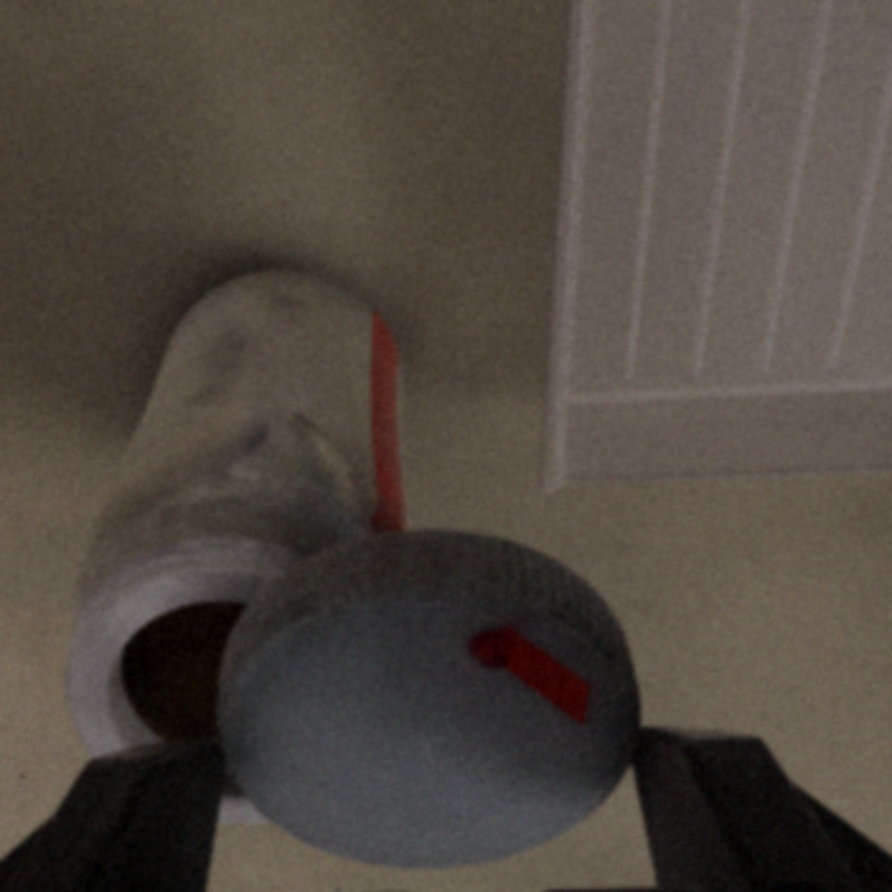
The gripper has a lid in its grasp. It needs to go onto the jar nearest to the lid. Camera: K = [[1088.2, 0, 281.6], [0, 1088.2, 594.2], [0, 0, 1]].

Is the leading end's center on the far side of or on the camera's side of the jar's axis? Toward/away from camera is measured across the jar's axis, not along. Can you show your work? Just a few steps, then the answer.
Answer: Leading end at (422, 690), jar at (227, 710)
Gap along the axis ≈ 3.5 mm
Pushed straight on, it lands at (421, 673)
Its miss has a component of 48.8 px towards the camera
Scale that way ≈ 5.96 px/mm
Offset = 48.8 / 5.96 = 8.2 mm
Answer: camera's side
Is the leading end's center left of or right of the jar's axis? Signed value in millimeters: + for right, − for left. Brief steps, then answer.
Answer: Leading end at (422, 690), jar at (227, 710)
Gap along the axis ≈ 3.5 mm
Pushed straight on, it lands at (421, 673)
Its miss has a component of 191.8 px right
Scale that way ≈ 7.66 px/mm
Offset = 191.8 / 7.66 = 25.0 mm
Answer: +25.0
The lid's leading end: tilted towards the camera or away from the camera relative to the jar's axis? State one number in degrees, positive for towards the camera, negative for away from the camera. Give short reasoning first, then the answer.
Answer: Leading end at (422, 690)
10 mm back along its center line: (425, 750)
If it were straight, that would be at (425, 744)
The difference has a component of 6.1 px away from the camera
At about 6.4 px/mm, that's 6.1 / 6.4 = 1.0 mm
Its tail end leans asin(1.0 / 10) = 6° that way, so its leading end points towards the camera
Answer: +6
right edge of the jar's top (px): (392, 720)
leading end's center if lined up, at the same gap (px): (224, 727)
